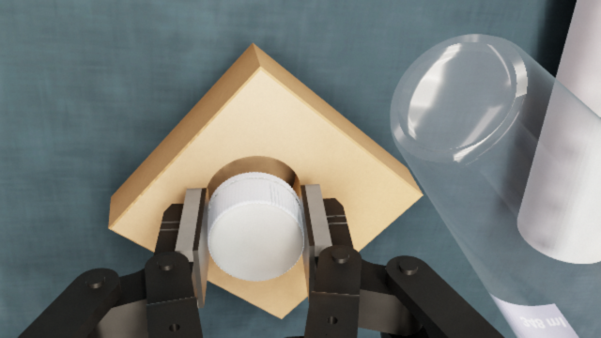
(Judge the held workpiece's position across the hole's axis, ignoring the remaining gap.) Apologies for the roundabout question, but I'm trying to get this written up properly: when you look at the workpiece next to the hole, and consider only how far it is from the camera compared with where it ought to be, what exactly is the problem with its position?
It's too far from the camera

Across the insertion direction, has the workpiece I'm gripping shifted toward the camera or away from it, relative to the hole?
It has shifted away from the camera.

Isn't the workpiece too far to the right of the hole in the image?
No

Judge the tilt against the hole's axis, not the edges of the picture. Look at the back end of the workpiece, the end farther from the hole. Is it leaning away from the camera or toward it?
Toward it

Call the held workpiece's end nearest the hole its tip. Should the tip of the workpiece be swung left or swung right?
It should be swung left.
